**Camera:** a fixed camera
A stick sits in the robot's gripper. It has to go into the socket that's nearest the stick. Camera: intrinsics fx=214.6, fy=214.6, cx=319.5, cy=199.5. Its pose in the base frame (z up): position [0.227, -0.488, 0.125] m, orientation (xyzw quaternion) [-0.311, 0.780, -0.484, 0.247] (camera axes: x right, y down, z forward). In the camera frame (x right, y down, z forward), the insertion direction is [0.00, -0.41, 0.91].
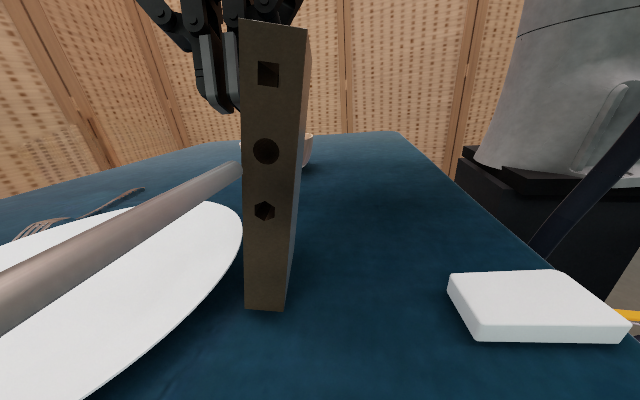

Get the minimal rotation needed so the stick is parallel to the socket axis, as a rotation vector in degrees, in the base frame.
[0, 0, 7]
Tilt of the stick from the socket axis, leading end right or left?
Right
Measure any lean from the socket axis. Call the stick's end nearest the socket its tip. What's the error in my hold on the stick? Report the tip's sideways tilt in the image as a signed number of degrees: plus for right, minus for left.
7.4°
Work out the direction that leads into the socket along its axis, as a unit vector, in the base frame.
[0.73, -0.68, 0.00]
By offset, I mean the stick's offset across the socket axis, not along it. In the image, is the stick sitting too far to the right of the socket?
No
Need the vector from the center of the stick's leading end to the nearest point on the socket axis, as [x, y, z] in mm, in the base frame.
[-4.9, -5.3, 2.0]
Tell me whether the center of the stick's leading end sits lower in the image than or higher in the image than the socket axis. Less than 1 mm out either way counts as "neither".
Lower
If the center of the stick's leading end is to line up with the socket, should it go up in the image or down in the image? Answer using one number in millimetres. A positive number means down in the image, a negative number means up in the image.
-3
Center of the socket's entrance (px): (266, 151)
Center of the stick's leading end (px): (235, 168)
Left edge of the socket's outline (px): (253, 151)
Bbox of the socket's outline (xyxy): [253, 138, 279, 164]
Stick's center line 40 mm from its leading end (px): (107, 242)
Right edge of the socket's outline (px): (279, 151)
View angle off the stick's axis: 32.5 degrees
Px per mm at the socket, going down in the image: 2.7
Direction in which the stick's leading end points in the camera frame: [0.12, -0.41, 0.90]
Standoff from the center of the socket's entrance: 14 mm
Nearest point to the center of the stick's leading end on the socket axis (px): (256, 160)
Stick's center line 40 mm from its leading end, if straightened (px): (139, 243)
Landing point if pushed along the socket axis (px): (248, 158)
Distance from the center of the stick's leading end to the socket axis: 7 mm
